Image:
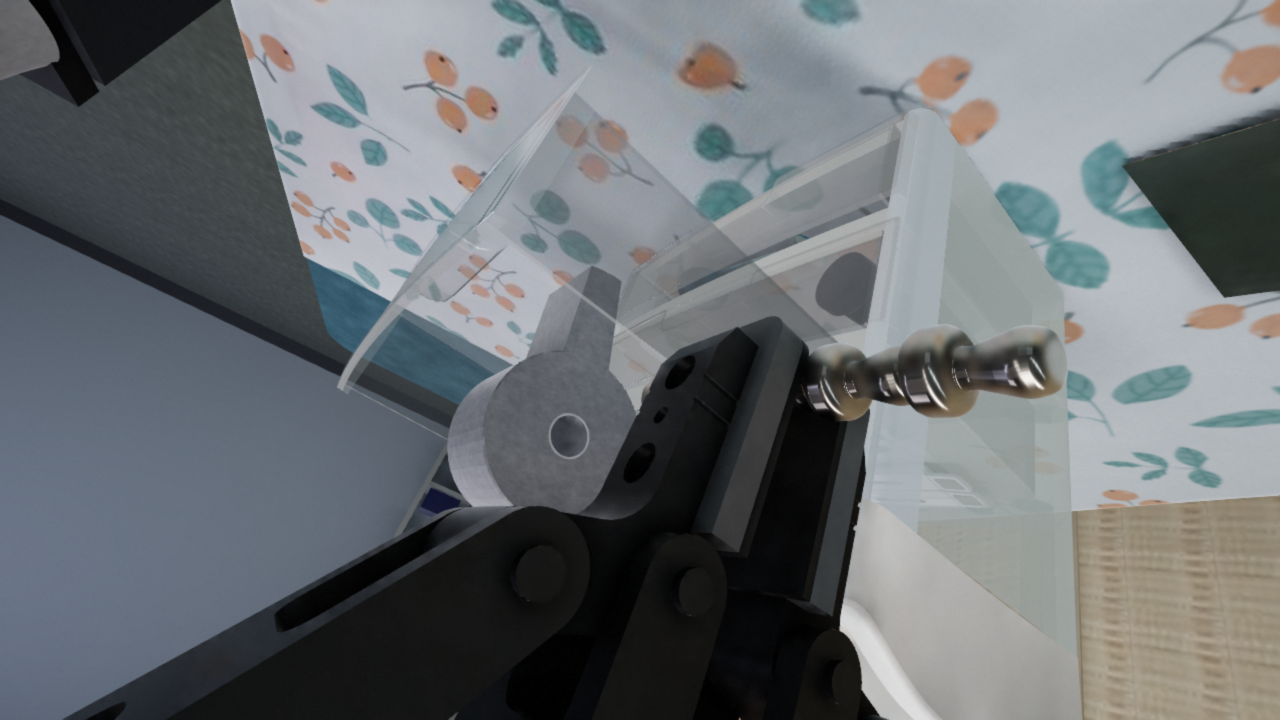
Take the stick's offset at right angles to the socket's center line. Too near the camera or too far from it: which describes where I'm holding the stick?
Too near the camera.

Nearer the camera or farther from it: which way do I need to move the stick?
Farther from it.

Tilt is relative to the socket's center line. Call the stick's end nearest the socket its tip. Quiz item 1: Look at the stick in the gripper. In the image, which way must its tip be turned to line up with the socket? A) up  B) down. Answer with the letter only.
B

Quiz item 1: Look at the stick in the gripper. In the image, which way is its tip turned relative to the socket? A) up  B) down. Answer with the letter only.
A

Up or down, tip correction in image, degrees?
Down 4°

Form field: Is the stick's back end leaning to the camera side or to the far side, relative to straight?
The back end leans 5° to the camera side.

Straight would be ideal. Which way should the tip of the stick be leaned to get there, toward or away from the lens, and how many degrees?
Toward the lens, 5°

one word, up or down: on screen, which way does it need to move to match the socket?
down

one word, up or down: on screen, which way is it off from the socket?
up
